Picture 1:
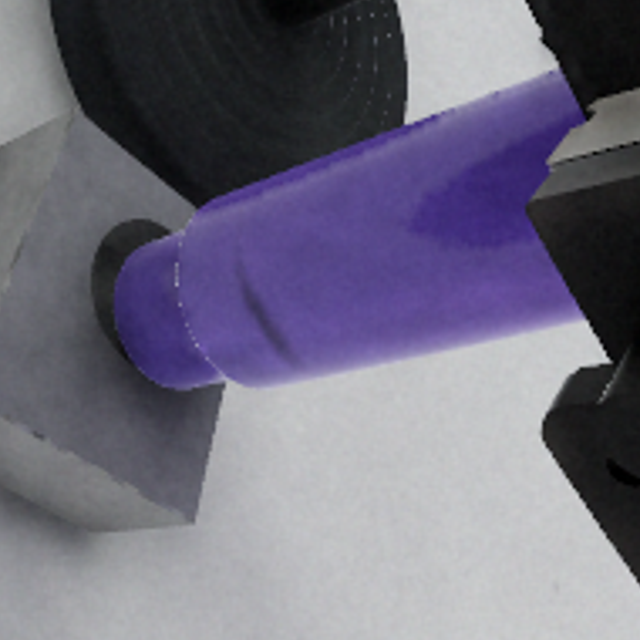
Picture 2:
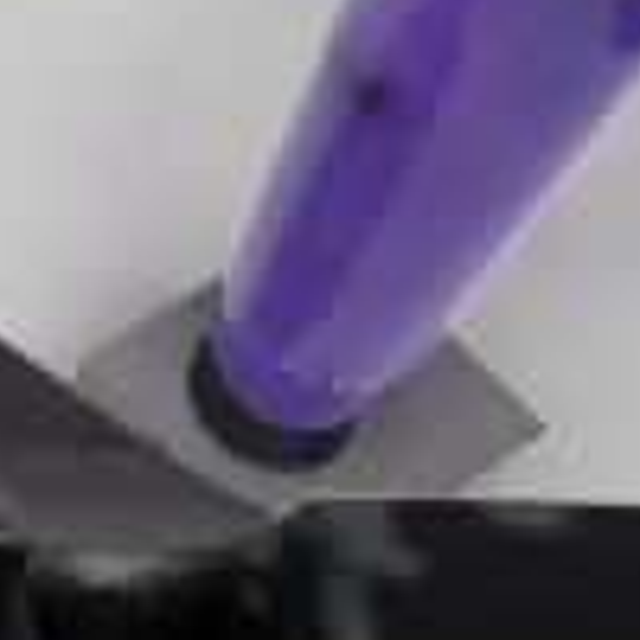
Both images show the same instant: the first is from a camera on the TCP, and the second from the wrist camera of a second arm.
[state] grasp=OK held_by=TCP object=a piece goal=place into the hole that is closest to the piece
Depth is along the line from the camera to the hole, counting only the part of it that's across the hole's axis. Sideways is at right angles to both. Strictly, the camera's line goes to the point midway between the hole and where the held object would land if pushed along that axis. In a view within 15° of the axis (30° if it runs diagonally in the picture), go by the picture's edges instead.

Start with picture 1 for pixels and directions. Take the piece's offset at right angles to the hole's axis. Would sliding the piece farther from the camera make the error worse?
No

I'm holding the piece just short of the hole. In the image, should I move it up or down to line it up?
up

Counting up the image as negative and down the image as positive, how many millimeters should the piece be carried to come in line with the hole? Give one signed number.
-4.2 mm

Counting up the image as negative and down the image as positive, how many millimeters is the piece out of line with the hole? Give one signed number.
+4.2 mm
